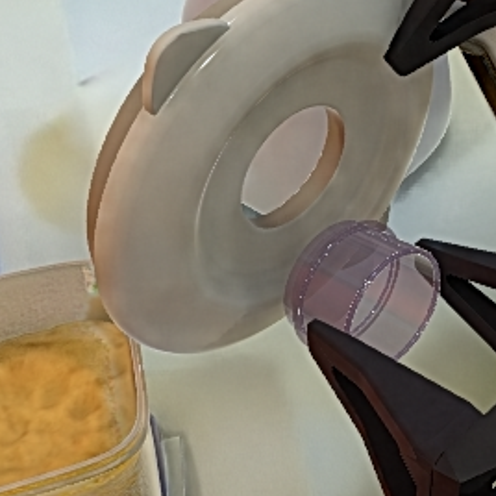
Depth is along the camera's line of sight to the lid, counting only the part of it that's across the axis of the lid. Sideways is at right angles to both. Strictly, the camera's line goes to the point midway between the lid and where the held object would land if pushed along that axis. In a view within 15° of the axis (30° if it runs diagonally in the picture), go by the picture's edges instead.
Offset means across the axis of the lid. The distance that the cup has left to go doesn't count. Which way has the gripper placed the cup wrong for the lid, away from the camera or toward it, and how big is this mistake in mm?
Away from the camera, 26.0 mm.
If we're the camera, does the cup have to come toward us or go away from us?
toward us
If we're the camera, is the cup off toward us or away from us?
away from us
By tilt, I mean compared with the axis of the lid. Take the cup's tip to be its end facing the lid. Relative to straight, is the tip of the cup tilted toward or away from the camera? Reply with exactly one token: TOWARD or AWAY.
AWAY
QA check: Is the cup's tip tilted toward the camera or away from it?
The tip is tilted 8.2° away from the camera.
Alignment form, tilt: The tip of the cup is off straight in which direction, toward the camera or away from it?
The tip is off straight by 8.2° away from the camera.
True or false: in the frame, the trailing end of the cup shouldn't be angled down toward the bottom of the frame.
False
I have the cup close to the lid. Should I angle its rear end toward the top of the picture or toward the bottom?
Bottom
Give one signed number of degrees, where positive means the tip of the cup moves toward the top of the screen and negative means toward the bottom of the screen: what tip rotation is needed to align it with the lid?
3.8
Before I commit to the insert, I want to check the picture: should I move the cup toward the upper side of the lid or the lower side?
Move it toward the upper side in the picture.
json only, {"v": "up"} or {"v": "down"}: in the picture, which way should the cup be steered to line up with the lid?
{"v": "up"}
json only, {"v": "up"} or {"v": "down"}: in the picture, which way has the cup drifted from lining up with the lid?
{"v": "down"}
